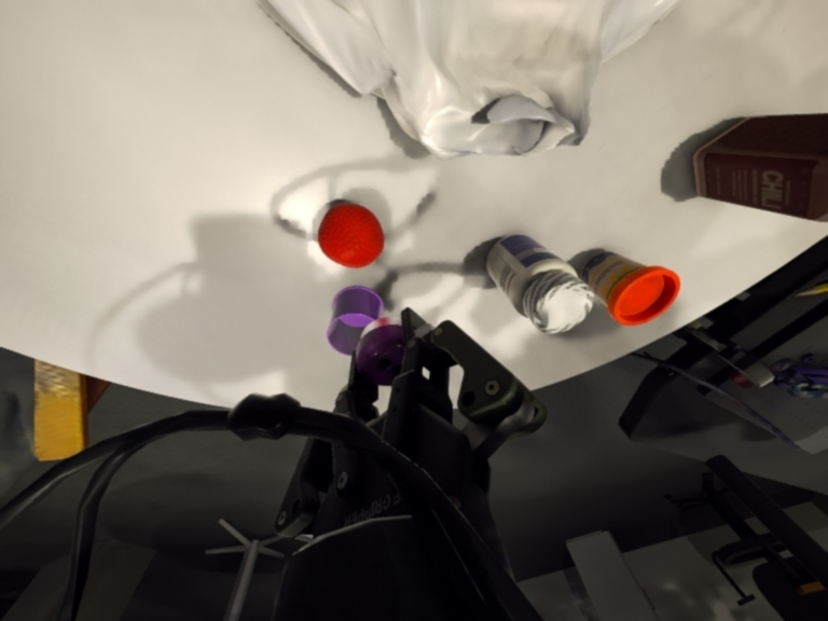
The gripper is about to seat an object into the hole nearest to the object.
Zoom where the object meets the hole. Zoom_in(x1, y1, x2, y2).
zoom_in(250, 210, 470, 430)
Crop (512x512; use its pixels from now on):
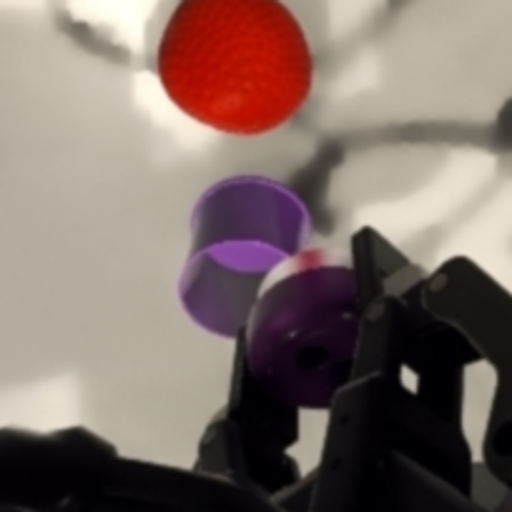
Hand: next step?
Tilt the object's rear end 4 deg left and 3 deg towards the camera, pivoting on its leading end. Move the object 25 mm left and 15 mm away from the camera. Then push it straight in.
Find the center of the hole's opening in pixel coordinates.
(244, 292)
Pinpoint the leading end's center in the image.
(322, 299)
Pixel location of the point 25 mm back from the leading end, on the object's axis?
(330, 359)
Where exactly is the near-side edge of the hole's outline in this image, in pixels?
(244, 242)
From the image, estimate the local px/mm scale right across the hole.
3.0
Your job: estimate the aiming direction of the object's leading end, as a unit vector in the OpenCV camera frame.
[-0.16, -0.59, 0.79]
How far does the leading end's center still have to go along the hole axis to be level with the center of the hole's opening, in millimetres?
21 mm
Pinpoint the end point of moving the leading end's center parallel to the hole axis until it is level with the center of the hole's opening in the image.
(321, 259)
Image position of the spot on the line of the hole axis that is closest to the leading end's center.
(239, 333)
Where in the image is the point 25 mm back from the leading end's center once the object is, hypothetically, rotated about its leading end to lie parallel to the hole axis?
(325, 355)
